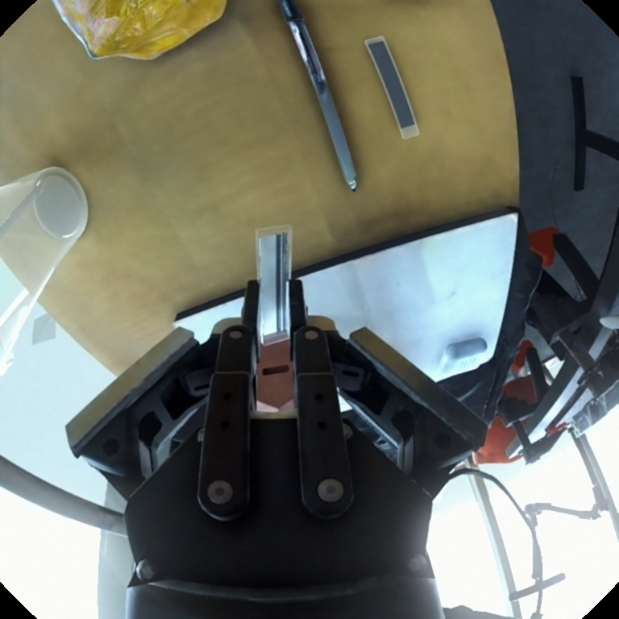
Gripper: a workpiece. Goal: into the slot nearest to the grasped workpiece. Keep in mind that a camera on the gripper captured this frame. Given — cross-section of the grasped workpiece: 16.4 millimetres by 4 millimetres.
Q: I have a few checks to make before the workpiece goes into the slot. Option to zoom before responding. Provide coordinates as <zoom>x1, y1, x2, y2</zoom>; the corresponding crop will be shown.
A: <zoom>200, 220, 370, 390</zoom>
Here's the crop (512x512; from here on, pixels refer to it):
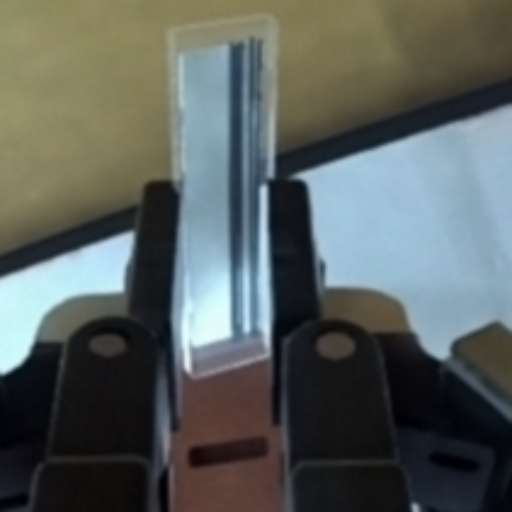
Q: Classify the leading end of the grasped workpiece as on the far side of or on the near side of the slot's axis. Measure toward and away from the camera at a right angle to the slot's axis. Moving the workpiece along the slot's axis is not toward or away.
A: Near side
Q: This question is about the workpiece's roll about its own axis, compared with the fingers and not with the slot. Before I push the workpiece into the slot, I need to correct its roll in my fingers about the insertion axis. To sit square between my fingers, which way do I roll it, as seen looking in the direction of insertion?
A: Clockwise
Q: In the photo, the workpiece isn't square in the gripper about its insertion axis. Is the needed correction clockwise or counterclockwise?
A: Clockwise
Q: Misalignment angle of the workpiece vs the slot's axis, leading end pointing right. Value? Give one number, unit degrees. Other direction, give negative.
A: -12
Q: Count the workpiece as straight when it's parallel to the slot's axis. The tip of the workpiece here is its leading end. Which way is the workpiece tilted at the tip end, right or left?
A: Left
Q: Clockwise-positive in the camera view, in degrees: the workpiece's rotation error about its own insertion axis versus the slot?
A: -21°
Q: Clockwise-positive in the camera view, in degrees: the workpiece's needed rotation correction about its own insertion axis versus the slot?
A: 21°
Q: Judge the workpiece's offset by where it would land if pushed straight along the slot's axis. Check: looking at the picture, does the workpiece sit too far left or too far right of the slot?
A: Too far right
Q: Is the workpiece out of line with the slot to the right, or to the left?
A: right
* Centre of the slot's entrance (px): (227, 452)
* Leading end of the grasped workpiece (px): (228, 362)
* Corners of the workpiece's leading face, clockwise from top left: (184, 367), (263, 344), (272, 357), (191, 381)
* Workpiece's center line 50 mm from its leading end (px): (223, 125)
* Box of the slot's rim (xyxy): [187, 435, 269, 469]
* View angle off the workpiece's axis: 47 degrees
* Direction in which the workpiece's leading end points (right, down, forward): [-0.06, 0.80, 0.60]
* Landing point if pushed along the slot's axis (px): (262, 462)
